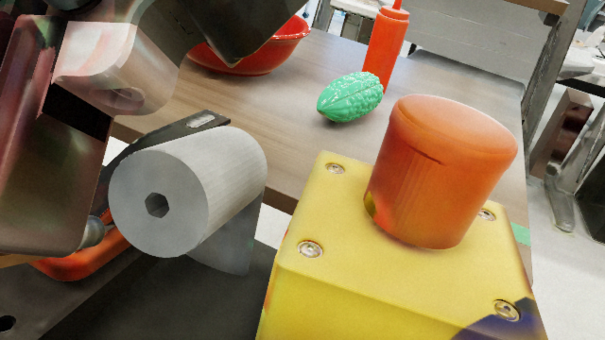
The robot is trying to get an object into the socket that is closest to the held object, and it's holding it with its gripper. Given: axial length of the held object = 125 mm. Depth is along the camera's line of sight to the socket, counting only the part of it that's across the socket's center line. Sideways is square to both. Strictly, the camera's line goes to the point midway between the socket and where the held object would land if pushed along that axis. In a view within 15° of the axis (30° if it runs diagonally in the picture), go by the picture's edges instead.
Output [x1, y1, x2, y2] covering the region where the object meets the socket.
[20, 130, 210, 320]
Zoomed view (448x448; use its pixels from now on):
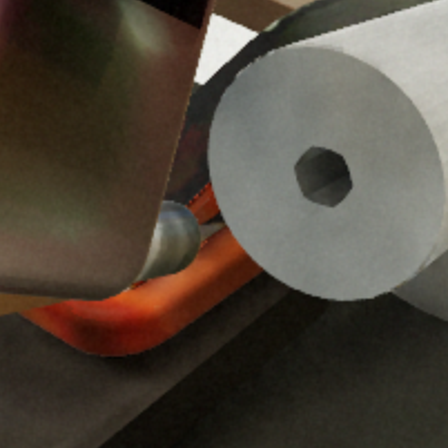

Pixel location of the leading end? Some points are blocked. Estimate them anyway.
(173, 236)

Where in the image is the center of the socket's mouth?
(323, 176)

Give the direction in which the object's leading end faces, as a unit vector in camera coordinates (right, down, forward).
[0.22, 0.02, 0.98]

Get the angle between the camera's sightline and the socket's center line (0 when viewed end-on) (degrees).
36°

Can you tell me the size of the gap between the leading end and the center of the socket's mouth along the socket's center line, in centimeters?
3.00 cm

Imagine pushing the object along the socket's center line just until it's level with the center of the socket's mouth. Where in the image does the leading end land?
(345, 149)

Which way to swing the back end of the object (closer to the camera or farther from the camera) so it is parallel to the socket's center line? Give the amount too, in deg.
Farther, 7°

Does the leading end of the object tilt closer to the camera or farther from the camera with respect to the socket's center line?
Farther

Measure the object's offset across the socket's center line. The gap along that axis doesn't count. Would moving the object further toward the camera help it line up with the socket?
No

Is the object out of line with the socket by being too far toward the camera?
Yes

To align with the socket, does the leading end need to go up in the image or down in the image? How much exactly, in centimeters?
Down, 0.17 cm

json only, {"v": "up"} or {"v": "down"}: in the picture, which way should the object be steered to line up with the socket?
{"v": "down"}

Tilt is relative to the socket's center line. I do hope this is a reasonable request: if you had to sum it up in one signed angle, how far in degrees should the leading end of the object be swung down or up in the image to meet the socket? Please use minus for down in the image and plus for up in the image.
+12°

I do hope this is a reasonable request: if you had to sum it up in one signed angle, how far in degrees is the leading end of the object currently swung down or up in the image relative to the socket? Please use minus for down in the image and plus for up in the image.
-12°

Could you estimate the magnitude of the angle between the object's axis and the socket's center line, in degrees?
14°
